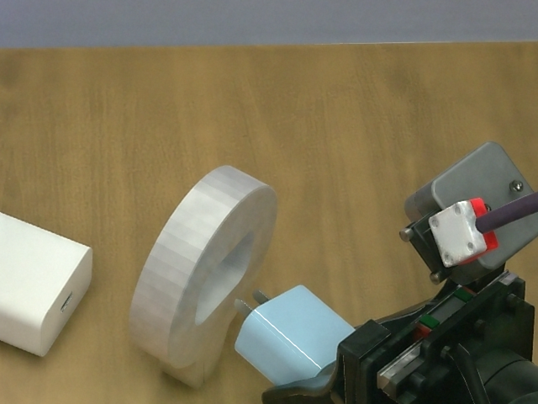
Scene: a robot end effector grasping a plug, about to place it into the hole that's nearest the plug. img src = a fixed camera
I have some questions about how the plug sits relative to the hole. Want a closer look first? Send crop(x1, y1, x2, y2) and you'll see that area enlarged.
crop(110, 104, 410, 404)
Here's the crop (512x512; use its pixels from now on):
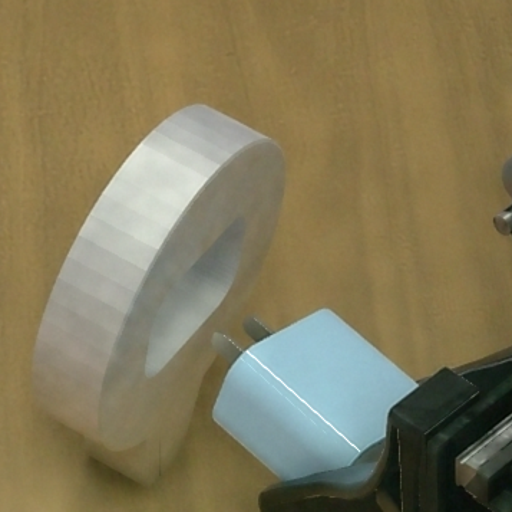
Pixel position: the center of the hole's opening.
(196, 296)
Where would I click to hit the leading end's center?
(229, 327)
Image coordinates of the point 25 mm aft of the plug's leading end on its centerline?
(295, 384)
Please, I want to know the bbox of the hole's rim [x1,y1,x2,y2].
[144, 216, 245, 377]
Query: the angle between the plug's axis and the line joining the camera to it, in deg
68
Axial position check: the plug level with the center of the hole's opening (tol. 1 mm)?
no
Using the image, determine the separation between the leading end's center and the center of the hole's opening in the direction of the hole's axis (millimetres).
10.2
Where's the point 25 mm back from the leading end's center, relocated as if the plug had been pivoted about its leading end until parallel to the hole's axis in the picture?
(309, 370)
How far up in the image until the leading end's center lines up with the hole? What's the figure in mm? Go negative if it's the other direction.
3.0
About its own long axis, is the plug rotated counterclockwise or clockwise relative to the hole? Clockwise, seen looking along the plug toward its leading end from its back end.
clockwise
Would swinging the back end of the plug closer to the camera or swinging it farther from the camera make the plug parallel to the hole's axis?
farther
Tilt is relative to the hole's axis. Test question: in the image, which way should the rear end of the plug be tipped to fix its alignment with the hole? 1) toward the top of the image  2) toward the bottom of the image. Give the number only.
1
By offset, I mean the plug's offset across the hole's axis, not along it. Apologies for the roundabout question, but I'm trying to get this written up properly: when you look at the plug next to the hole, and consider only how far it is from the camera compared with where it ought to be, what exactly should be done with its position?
Move it closer to the camera
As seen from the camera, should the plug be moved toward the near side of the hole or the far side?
near
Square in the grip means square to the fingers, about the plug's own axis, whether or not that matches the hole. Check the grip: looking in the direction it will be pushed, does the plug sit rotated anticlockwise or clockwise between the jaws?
It sits rotated clockwise between the jaws.
